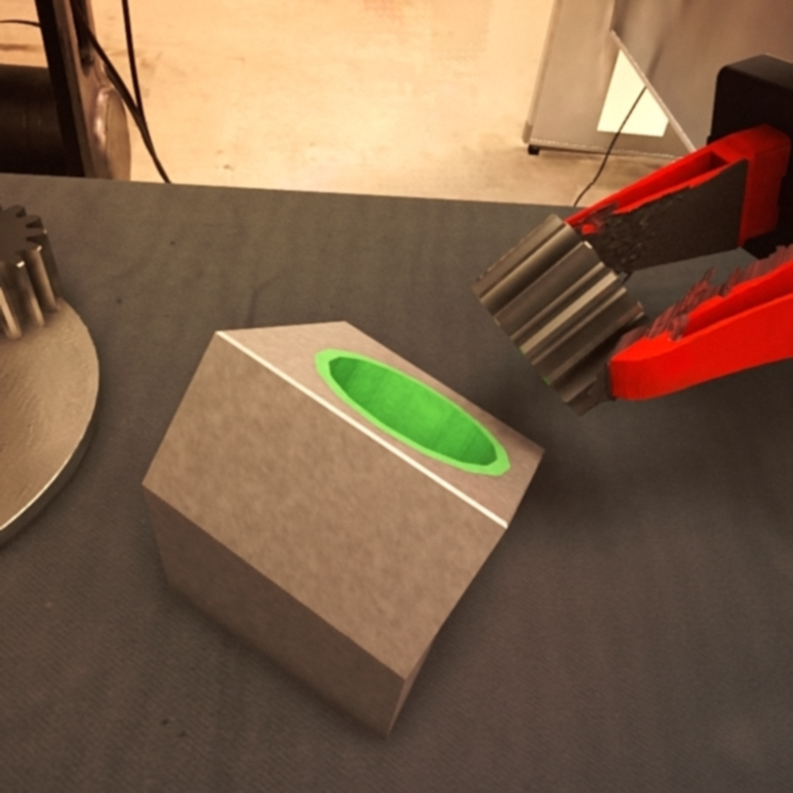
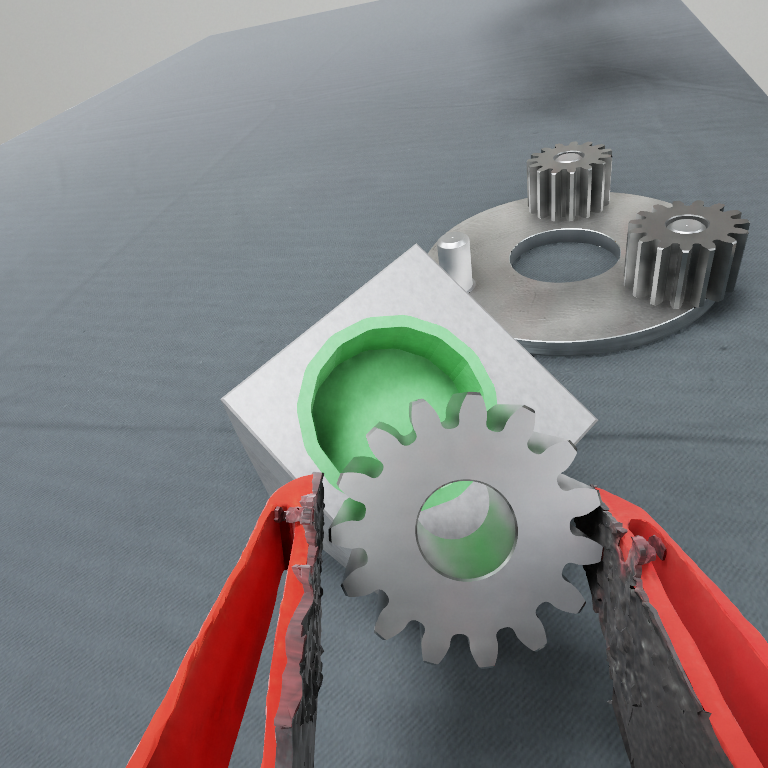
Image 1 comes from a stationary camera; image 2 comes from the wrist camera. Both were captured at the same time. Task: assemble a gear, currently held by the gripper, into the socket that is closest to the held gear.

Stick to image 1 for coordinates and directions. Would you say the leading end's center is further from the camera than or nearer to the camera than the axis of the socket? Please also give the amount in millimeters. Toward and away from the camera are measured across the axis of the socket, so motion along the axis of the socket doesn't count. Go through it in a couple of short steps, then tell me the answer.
Image 1: leading end at [525, 350], socket at [414, 408]
Image 2: leading end at [451, 500], socket at [400, 408]
Let g be the gap along the axis, d the offset away from image 1's camera, and s the offset to the right in image 1
s ≈ 15.4 mm
In image 1 it looks 26.2 mm out along the axis: 0.96 g + 0.27 d - 0.01 s = 26.2
In image 2 it looks 18.3 mm across the axis (right is positive): 0.99 d - 0.14 s = 18.3
Solving: g = 21.6 mm, d = 20.7 mm
Answer: further, 20.7 mm
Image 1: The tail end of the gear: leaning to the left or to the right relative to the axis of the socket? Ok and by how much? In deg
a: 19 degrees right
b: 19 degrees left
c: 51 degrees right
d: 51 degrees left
a
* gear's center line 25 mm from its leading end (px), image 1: [607, 283]
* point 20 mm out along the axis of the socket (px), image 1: [458, 333]
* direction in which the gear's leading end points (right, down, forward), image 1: [-0.74, 0.63, 0.23]
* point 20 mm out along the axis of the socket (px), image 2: [416, 382]
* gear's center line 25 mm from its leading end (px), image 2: [465, 529]
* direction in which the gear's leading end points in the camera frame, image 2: [0.03, 0.03, 1.00]
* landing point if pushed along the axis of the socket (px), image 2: [427, 511]
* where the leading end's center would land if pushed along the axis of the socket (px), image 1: [480, 422]
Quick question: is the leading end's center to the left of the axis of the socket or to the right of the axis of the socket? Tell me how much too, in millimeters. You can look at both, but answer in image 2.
right, 6.2 mm
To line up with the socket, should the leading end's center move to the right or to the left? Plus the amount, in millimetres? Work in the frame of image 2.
left, 6.2 mm
